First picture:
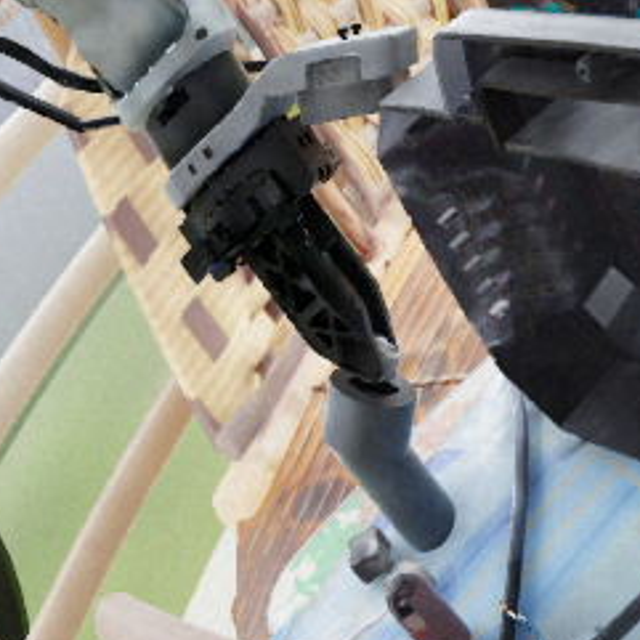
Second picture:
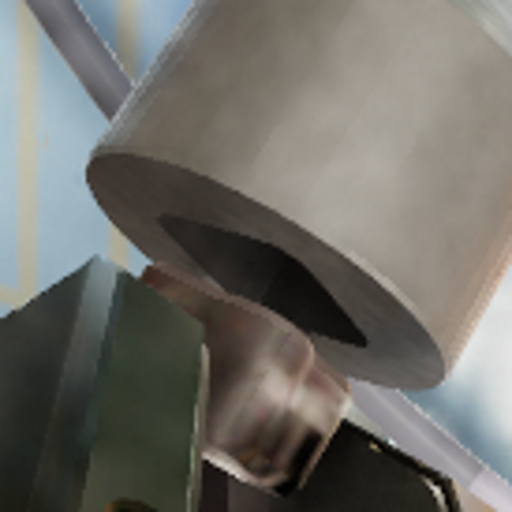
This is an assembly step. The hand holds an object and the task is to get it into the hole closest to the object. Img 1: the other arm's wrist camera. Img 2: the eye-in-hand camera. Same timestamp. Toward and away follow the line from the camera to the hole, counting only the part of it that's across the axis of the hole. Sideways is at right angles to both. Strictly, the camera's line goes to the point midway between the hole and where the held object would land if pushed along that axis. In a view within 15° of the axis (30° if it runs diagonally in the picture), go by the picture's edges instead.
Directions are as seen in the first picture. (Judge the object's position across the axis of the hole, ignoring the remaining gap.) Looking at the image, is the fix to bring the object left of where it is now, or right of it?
The fix is to bring it right.
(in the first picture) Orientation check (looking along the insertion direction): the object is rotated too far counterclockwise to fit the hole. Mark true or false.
False
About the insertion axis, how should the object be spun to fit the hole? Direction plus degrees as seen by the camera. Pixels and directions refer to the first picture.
CCW 6°
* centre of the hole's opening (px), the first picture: (373, 385)
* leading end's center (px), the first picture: (369, 372)
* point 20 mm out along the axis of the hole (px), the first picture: (381, 338)
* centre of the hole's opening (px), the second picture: (263, 281)
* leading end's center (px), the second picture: (255, 325)
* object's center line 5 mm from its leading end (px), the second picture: (227, 370)
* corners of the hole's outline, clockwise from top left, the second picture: (141, 206), (292, 248), (381, 355), (239, 308)
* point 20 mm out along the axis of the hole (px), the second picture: (155, 460)
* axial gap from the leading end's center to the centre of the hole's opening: 5 mm
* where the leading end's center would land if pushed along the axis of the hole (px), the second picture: (280, 284)
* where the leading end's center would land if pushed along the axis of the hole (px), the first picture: (368, 383)
